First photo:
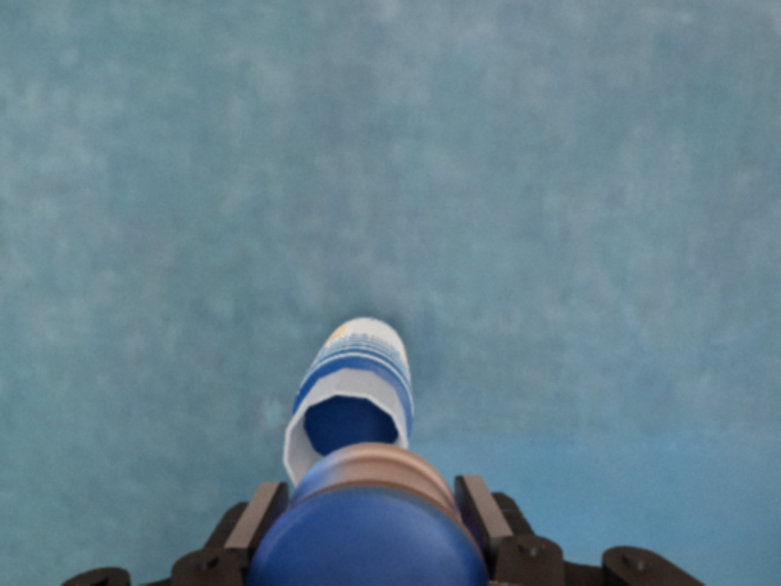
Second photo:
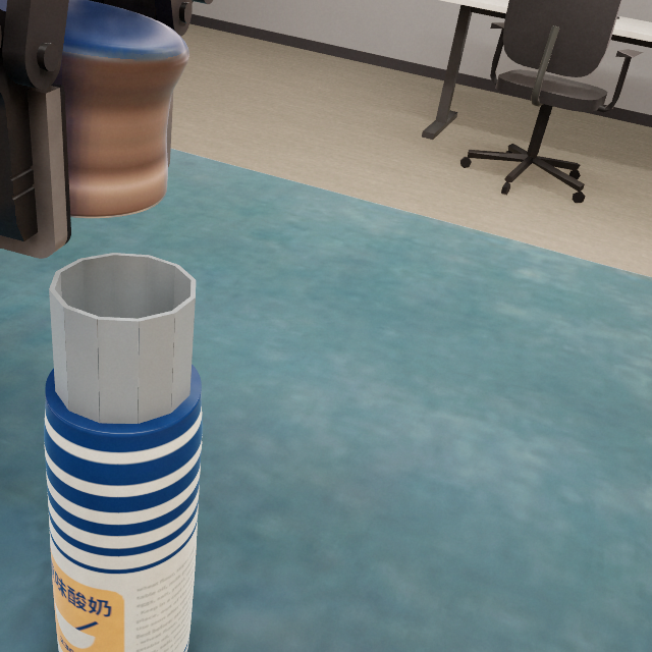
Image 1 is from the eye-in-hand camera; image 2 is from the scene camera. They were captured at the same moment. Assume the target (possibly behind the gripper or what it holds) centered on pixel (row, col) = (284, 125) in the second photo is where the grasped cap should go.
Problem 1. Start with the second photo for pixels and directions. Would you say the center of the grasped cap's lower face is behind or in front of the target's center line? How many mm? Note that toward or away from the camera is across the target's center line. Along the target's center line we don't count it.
in front, 3.5 mm
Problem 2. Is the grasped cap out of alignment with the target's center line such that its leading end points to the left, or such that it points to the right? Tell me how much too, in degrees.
left, 4 deg
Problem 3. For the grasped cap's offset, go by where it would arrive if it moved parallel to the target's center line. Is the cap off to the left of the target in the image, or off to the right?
It's off to the left.
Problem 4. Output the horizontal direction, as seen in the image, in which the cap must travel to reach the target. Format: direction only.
right
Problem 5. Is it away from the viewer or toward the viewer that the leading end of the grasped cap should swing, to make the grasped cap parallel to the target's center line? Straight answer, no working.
toward
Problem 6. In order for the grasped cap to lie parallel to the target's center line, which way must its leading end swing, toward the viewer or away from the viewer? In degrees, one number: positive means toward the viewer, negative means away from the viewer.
2
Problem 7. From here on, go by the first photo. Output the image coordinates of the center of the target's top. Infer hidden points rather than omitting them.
(345, 451)
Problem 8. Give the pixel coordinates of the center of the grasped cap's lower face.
(373, 531)
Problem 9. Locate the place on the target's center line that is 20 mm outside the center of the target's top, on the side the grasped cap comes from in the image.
(340, 477)
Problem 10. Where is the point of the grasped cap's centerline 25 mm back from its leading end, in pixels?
(369, 580)
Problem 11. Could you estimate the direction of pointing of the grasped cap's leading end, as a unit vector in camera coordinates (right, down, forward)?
[0.00, 0.02, 1.00]
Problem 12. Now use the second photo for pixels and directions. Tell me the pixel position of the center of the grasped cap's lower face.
(72, 176)
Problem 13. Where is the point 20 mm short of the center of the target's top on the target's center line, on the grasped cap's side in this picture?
(125, 219)
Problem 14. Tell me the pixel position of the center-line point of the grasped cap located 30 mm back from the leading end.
(77, 54)
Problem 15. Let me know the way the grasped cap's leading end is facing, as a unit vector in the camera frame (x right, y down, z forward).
[-0.22, 0.83, 0.52]
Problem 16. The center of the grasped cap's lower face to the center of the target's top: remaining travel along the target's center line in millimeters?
33.0 mm
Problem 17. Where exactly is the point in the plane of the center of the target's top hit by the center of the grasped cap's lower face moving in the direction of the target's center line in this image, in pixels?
(76, 290)
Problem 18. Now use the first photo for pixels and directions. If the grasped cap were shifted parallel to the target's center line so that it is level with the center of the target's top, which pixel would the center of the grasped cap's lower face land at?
(375, 480)
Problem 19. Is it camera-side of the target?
No.
